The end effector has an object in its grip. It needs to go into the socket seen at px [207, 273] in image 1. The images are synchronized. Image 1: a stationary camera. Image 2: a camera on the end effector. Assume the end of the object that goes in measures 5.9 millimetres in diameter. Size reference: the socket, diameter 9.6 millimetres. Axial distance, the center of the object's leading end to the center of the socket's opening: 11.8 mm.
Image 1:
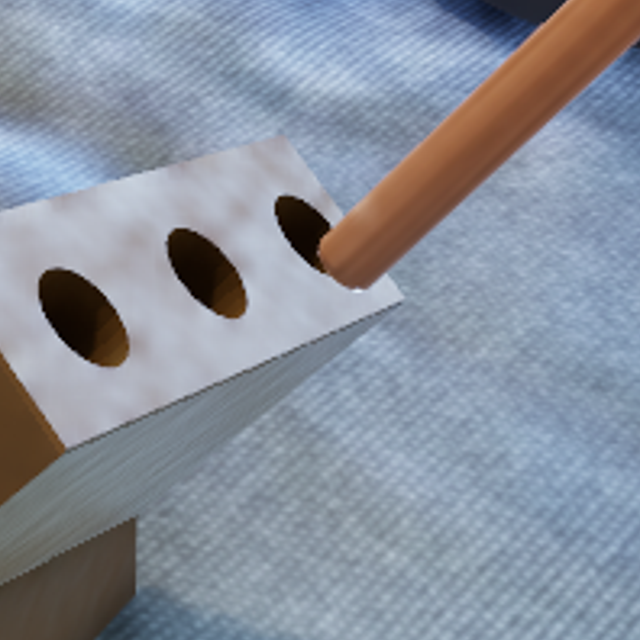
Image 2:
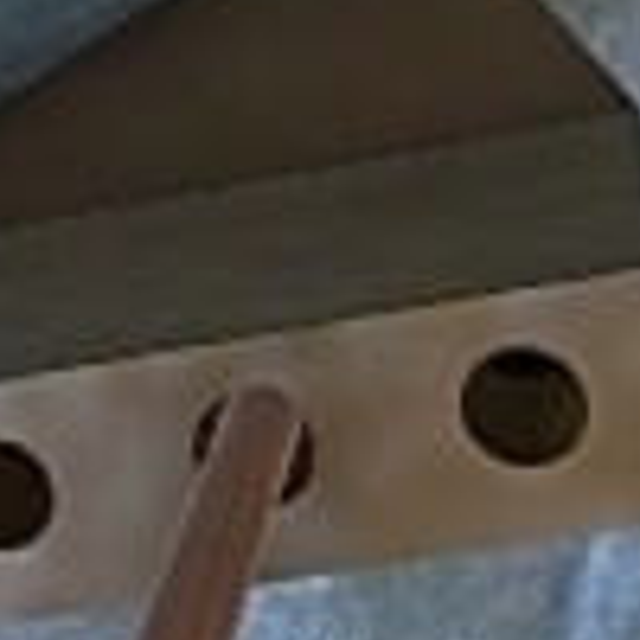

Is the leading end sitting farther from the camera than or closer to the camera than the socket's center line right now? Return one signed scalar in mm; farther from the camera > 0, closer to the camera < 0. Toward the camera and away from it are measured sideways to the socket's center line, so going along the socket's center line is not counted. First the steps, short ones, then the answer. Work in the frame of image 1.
Image 1: leading end at [335, 273], socket at [207, 273]
Image 2: leading end at [265, 410], socket at [253, 452]
Let g be the gap along the axis, d the offset away from image 1's camera, and s the offset downward in image 1
s ≈ 6.9 mm
In image 1 it looks 8.2 mm out along the axis: 0.88 g + 0.47 d - 0.01 s = 8.2
In image 2 it looks 0.3 mm across the axis (right is positive): -0.85 d - 0.53 s = 0.3
Solving: g = 11.9 mm, d = -4.7 mm
Answer: -4.7
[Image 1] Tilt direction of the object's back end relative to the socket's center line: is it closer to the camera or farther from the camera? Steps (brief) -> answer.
If it were straight, the object would be seen about 64° from end-on
It's seen about 72° from end-on
Its back end leans 72 - 64 = 8° farther from the camera, so its leading end points closer to the camera
Answer: farther
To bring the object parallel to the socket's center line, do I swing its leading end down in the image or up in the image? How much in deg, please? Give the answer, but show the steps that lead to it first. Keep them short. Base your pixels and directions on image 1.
Leading end at [335, 273]
30 mm back along its center line: [595, 27]
If it were straight, that would be at [603, 54]
The difference has a component of 25.3 px up in the image
At about 12.8 px/mm, that's 25.3 / 12.8 = 2.0 mm
Its back end leans asin(2.0 / 30) = 4° that way, so its leading end points down in the image
Answer: up, 4°
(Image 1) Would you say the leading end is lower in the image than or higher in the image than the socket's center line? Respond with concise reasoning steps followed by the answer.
Leading end at [335, 273], socket at [207, 273]
Gap along the axis ≈ 11.8 mm
Pushed straight in, it lands at [238, 352]
Its miss has a component of 80.9 px down in the image
Scale that way ≈ 11.65 px/mm
Offset = 80.9 / 11.65 = 6.9 mm
Answer: lower
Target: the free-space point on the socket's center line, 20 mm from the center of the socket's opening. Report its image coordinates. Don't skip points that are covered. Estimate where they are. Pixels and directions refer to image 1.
[367, 137]
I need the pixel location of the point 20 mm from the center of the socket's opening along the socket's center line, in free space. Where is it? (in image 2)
[235, 558]
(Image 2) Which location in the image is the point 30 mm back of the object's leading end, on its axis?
[192, 623]
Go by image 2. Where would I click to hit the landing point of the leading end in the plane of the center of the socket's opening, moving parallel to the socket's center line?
[274, 353]
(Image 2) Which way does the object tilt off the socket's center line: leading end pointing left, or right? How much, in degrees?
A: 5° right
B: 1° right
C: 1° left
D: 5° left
A
